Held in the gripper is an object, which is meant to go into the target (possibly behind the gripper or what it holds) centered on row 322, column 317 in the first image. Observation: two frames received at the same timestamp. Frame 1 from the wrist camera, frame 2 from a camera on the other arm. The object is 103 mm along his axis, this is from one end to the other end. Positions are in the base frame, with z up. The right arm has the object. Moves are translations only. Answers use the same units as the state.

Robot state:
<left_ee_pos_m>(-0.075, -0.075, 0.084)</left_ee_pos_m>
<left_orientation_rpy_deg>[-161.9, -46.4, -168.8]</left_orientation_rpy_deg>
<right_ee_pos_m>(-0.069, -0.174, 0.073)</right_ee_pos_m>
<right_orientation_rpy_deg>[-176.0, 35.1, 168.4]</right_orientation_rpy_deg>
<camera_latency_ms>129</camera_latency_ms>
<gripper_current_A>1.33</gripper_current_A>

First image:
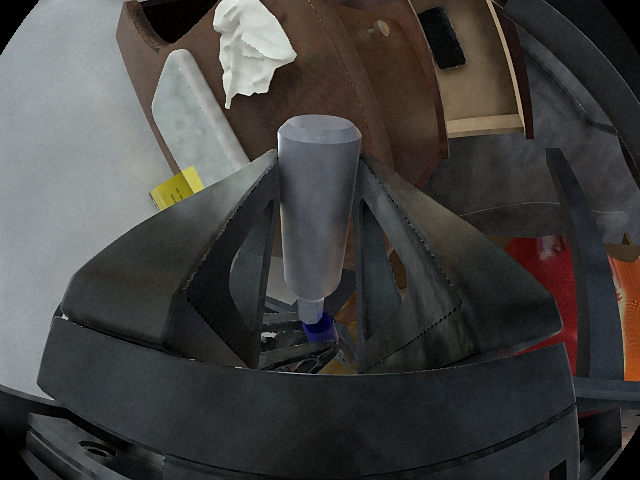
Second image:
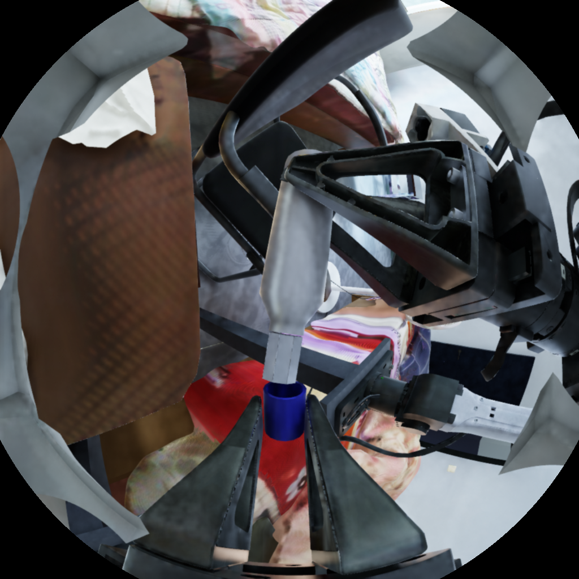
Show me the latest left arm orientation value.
[-161.9, -46.4, -168.8]
